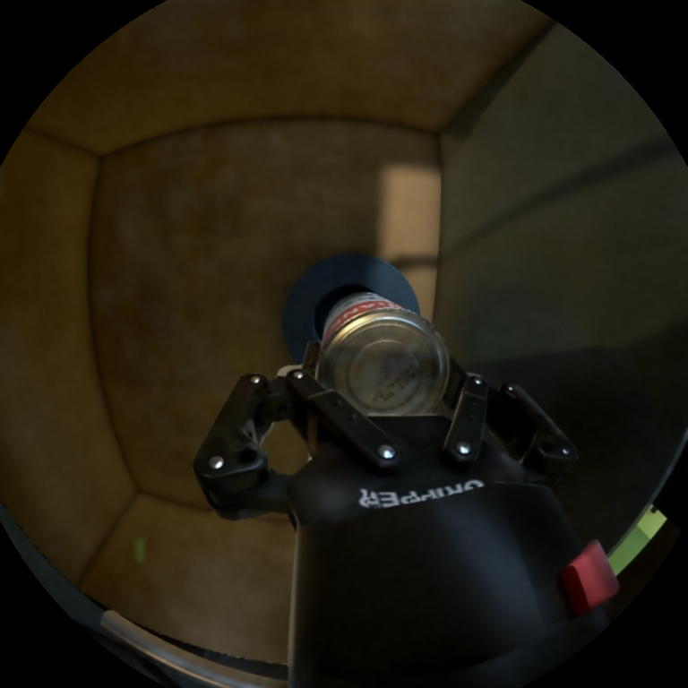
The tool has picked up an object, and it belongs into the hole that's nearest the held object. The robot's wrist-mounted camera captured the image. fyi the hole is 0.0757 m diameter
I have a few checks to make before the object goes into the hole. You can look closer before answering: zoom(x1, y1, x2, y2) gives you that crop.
zoom(270, 250, 450, 430)
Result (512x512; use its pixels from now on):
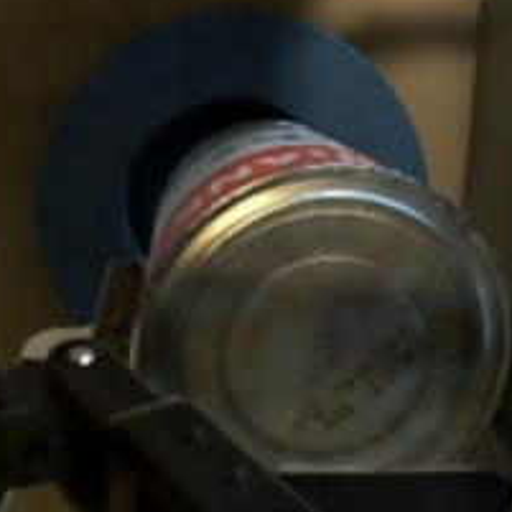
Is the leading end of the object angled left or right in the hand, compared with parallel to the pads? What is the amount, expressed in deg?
Right, 0.1°
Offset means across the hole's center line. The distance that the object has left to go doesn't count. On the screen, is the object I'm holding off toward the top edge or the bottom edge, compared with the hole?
bottom
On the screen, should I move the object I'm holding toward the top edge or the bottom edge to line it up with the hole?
top
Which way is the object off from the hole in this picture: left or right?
right
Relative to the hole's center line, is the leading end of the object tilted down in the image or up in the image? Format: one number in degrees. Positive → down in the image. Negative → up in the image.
-0.3
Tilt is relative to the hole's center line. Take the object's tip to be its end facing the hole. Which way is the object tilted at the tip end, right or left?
Right
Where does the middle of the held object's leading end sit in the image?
(268, 235)
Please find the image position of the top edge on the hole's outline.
(237, 97)
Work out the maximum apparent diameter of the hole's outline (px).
228 px
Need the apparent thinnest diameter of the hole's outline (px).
223 px
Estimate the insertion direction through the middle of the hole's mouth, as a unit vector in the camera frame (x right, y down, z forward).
[-0.06, -0.25, 0.97]
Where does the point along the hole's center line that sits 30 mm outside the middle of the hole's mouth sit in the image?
(246, 231)
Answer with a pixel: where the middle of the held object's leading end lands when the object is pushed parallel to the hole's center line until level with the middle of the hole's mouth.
(267, 233)
